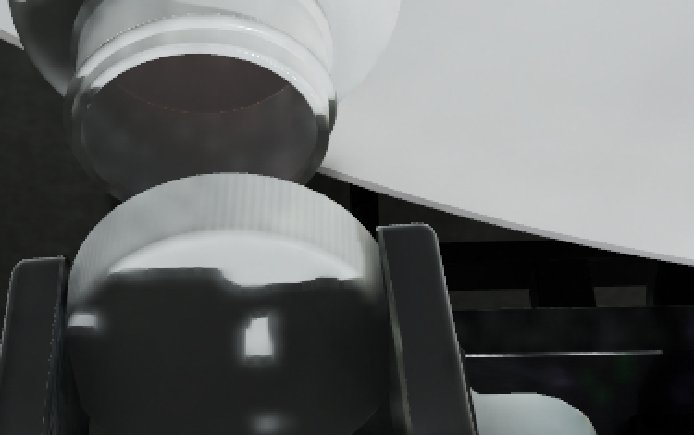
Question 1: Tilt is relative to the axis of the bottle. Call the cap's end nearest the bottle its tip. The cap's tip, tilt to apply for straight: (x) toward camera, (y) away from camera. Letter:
x
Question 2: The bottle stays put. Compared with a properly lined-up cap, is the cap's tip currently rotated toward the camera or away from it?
The tip is rotated 12° away from the camera.
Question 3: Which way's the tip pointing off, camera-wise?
Away from the camera.
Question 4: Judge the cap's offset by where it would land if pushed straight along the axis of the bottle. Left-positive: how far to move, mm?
4 mm
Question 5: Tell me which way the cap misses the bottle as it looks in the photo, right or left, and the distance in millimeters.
Right, 4 millimeters
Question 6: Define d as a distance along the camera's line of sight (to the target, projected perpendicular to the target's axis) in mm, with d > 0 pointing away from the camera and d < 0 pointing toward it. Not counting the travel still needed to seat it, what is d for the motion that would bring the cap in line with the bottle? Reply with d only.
-3
